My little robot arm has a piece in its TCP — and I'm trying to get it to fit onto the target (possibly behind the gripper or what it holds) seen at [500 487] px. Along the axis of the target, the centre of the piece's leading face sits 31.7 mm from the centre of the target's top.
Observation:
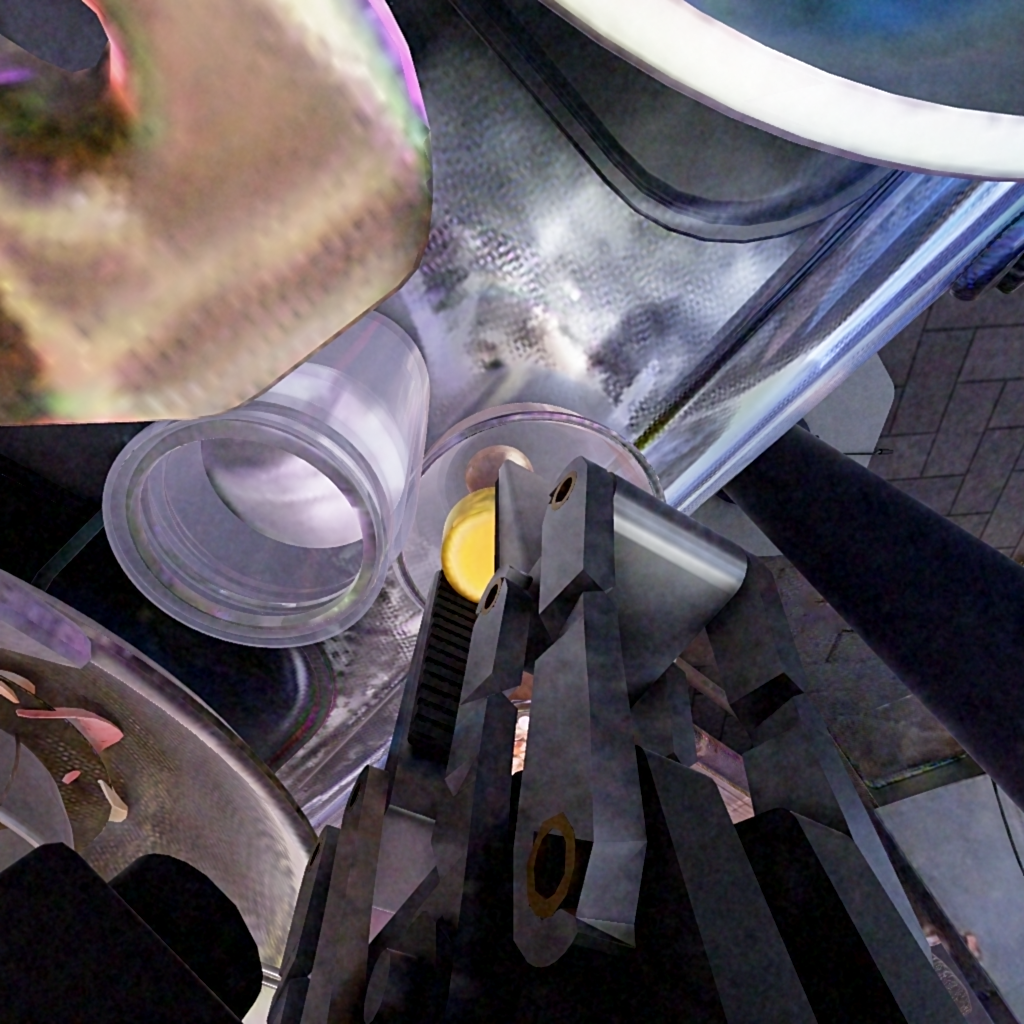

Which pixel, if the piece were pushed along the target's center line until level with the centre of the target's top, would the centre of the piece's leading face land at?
[492, 487]

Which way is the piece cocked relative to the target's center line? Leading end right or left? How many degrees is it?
Left, 1 degree

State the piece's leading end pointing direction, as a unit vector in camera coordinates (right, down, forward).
[-0.08, -0.44, 0.90]

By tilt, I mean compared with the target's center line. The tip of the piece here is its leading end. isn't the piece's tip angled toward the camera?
no

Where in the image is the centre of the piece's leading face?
[495, 535]

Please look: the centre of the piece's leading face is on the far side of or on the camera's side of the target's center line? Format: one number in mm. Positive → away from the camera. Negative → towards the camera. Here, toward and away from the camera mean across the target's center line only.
0.0

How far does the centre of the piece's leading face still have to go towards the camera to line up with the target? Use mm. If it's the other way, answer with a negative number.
0.0
